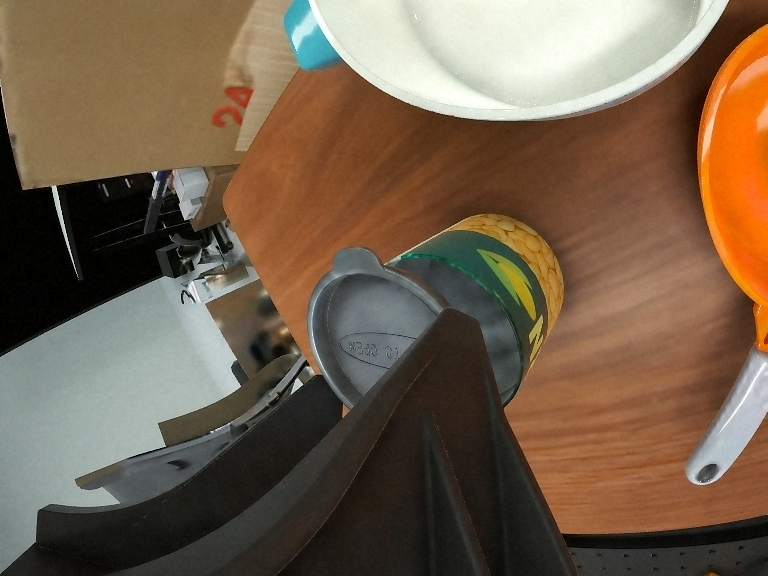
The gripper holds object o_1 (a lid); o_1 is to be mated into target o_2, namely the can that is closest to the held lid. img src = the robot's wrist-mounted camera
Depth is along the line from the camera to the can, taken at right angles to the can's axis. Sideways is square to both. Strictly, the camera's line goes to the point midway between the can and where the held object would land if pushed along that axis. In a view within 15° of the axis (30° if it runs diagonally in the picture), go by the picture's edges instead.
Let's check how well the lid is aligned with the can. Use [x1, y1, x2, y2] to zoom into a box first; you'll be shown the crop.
[290, 110, 660, 480]
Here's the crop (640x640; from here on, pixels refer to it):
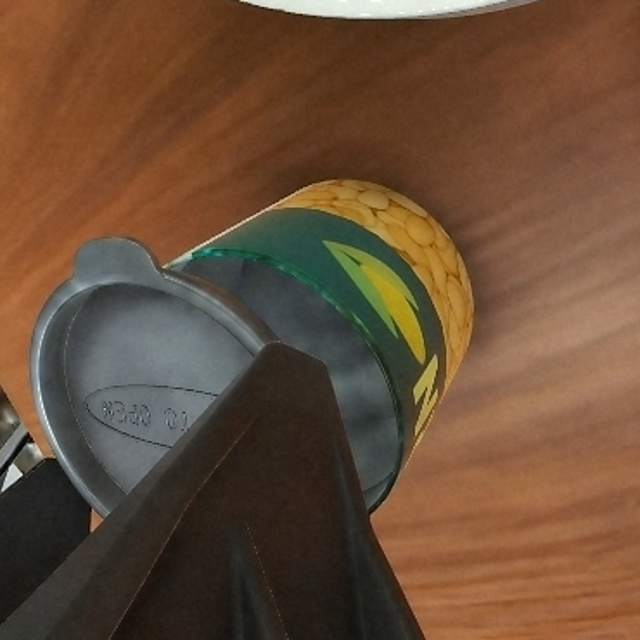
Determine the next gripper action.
Swing the lid's tail end 3.9 degrees to the far side, pivoting on its leading end. Shift the lid 7.2 mm toward the bottom of the picture and 5.2 mm to the near side. Then slide it straight in.
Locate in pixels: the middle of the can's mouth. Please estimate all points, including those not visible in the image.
[249, 406]
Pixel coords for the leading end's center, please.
[181, 416]
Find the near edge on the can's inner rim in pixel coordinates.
[350, 319]
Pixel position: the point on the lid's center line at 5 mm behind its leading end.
[166, 429]
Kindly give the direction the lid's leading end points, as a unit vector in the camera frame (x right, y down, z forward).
[0.58, -0.35, 0.74]
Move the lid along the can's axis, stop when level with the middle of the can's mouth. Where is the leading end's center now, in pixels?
[212, 391]
